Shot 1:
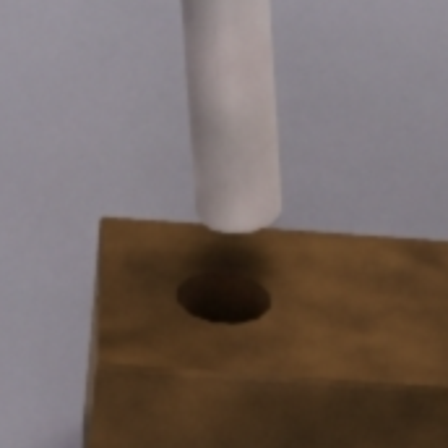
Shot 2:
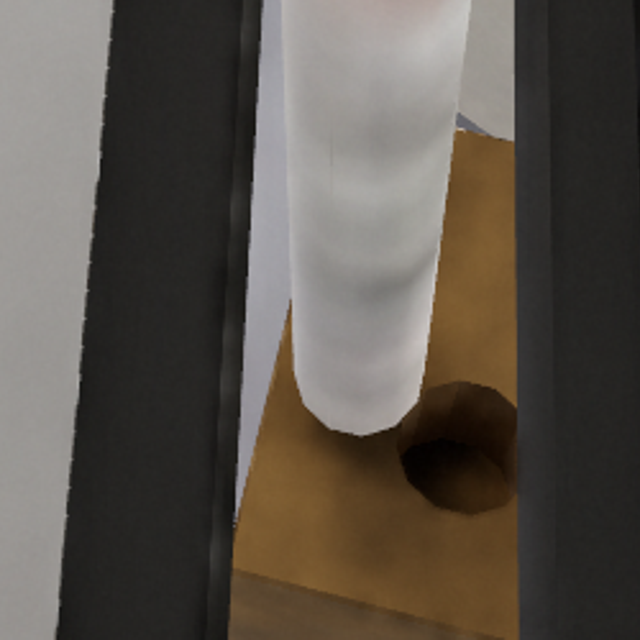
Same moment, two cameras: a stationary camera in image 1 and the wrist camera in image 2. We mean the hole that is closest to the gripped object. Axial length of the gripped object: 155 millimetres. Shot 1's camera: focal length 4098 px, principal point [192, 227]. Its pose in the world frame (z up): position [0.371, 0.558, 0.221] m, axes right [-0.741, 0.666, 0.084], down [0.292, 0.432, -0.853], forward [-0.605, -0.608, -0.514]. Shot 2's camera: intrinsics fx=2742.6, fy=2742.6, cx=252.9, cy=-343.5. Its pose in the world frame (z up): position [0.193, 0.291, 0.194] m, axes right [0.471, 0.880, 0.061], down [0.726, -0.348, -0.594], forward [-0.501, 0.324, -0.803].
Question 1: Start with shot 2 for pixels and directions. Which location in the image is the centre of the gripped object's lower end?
[358, 376]

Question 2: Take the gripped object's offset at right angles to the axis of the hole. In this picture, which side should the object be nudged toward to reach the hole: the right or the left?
It should be nudged toward the right.

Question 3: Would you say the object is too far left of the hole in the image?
Yes

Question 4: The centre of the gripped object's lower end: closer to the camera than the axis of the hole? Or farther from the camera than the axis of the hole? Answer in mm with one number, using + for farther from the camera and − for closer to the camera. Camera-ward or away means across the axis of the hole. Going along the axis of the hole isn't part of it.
1

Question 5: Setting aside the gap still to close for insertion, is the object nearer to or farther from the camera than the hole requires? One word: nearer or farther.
farther

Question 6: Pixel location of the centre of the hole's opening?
[465, 446]

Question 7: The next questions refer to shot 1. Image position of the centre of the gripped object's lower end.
[239, 219]

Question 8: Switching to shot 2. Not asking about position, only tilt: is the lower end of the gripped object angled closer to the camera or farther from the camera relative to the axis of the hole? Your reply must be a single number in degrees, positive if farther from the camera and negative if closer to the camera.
9

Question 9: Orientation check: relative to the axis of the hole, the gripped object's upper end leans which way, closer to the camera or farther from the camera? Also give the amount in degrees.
Closer, 9°

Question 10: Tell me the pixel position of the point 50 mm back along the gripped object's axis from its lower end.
[371, 98]

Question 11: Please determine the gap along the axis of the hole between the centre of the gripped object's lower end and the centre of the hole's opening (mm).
4 mm

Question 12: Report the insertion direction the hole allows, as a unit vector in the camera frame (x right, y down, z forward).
[-0.06, 0.59, 0.80]

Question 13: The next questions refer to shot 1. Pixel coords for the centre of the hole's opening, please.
[223, 298]

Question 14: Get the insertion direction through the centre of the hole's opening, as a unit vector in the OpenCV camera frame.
[-0.08, 0.85, 0.51]

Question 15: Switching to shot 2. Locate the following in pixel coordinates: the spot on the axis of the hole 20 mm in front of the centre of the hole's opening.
[508, 318]

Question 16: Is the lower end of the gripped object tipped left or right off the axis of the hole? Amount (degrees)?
Right, 2°

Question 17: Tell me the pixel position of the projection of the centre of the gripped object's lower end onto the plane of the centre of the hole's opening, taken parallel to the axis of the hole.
[353, 399]

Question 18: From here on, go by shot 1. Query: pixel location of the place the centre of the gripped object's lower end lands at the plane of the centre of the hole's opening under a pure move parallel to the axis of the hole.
[235, 255]

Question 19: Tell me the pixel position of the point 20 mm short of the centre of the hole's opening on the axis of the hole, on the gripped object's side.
[244, 102]
